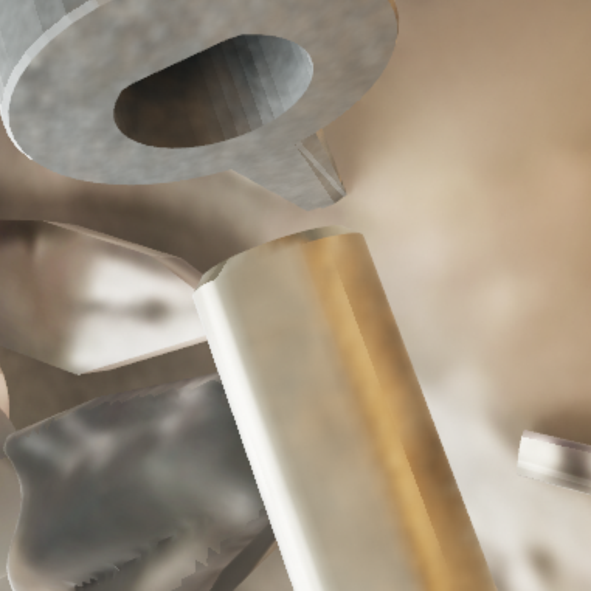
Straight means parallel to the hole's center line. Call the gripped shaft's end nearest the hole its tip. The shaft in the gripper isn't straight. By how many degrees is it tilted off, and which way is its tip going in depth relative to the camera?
4°, tip toward the camera
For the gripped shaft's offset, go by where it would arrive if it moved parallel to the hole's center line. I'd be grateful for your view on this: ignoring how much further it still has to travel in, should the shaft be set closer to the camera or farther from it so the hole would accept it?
closer
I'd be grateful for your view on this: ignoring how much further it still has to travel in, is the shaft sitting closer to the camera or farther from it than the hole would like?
farther
